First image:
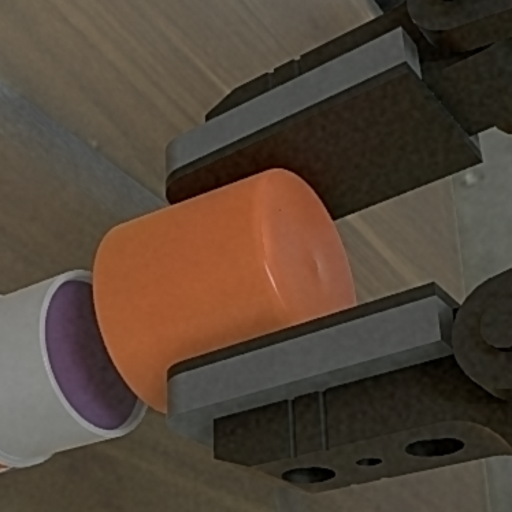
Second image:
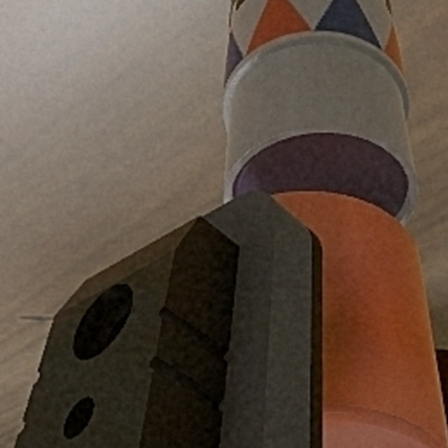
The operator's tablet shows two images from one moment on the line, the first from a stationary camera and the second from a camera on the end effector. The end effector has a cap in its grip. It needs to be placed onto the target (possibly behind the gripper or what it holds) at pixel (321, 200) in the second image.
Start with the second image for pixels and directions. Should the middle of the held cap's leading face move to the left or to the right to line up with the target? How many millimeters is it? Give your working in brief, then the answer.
Leading end at (303, 274), target at (321, 200)
Gap along the axis ≈ 11.4 mm
Pushed straight on, it lands at (301, 202)
Its miss has a component of 19.7 px to the left
Scale that way ≈ 7.85 px/mm
Offset = 19.7 / 7.85 = 2.5 mm
Answer: Right, 2.5 mm
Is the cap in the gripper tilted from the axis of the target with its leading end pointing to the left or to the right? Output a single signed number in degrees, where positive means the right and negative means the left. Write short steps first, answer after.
Leading end at (303, 274)
10 mm back along its center line: (306, 347)
If it were straight, that would be at (305, 349)
The difference has a component of 0.6 px to the right
At about 9.38 px/mm, that's 0.6 / 9.38 = 0.1 mm
Its tail end leans asin(0.1 / 10) = 1° that way, so its leading end points to the left
Answer: -1
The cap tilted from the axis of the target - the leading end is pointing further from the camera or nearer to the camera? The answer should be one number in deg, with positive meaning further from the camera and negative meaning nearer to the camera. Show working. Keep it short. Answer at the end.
If it were straight, the cap would be seen about 52° from end-on
It's seen about 50° from end-on
Its tail end leans 52 - 50 = 2° nearer to the camera, so its leading end points further from the camera
Answer: 2
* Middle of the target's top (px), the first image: (100, 352)
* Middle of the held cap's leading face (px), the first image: (154, 318)
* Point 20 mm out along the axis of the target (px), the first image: (214, 316)
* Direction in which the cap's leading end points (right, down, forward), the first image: [-0.84, 0.24, 0.48]
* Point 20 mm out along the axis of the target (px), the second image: (328, 335)
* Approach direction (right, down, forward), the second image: [-0.05, -0.64, 0.77]
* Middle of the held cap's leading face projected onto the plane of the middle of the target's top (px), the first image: (91, 339)
